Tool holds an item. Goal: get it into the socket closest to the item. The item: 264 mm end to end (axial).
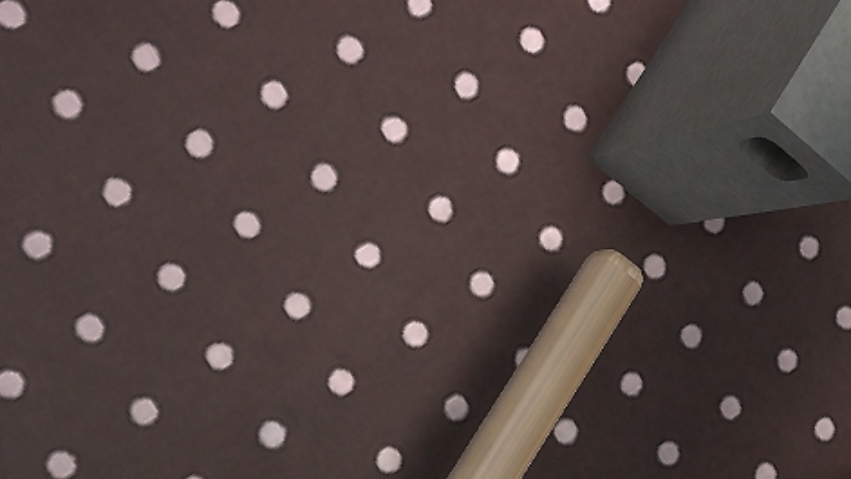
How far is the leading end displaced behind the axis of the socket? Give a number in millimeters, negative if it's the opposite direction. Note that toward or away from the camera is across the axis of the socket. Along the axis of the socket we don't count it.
-2
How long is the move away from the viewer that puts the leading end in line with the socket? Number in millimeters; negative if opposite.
2
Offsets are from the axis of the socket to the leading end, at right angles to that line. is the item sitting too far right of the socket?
no
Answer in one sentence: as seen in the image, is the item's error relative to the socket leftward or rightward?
Its error is leftward.
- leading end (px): (621, 259)
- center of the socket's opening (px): (773, 159)
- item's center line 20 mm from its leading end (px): (533, 400)
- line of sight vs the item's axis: 74 deg
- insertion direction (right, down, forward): [0.52, -0.83, 0.20]
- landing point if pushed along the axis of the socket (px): (715, 113)
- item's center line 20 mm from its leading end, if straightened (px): (532, 399)
